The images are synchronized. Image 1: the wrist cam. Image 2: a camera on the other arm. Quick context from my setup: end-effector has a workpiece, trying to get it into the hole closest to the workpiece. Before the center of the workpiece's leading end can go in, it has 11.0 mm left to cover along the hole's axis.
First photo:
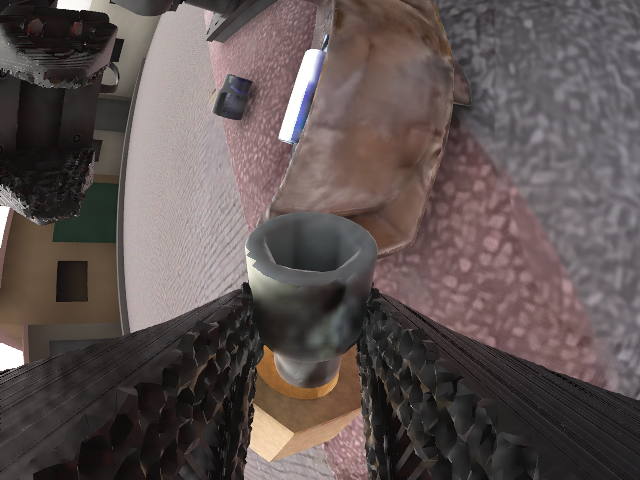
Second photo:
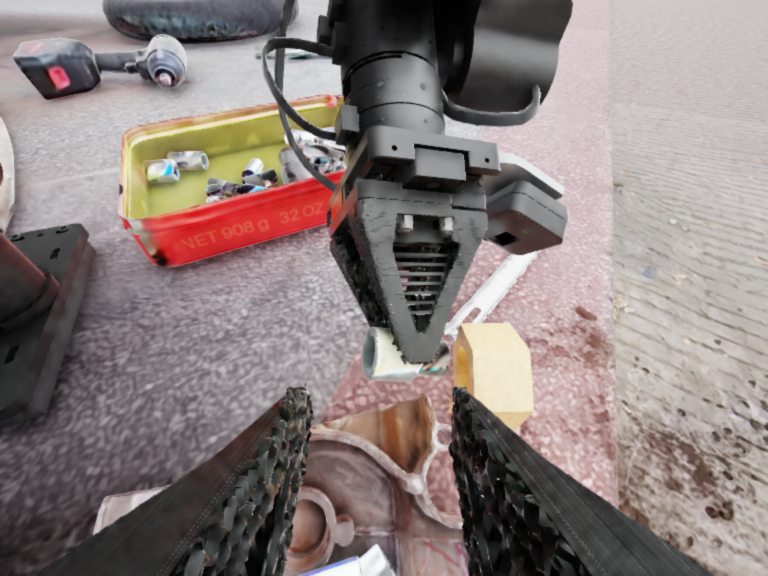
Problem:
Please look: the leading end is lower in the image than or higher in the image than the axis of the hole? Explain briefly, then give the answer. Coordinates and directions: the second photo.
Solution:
Leading end at (442, 358), hole at (462, 375)
Gap along the axis ≈ 11.0 mm
Pushed straight in, it lands at (461, 358)
Its miss has a component of 16.6 px up in the image
Scale that way ≈ 1.86 px/mm
Offset = 16.6 / 1.86 = 8.9 mm
So: higher
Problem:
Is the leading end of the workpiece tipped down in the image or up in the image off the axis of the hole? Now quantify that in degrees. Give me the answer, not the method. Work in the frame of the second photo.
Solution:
4° down
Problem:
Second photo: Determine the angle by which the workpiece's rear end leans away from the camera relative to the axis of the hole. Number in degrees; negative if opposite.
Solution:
-20
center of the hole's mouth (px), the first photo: (297, 360)
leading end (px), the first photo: (307, 361)
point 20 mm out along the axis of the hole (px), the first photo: (318, 321)
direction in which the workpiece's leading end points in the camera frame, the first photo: [-0.05, 0.85, 0.53]
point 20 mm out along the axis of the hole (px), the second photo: (426, 375)
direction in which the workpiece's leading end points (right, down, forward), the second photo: [0.94, 0.14, 0.31]
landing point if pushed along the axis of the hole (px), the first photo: (295, 381)
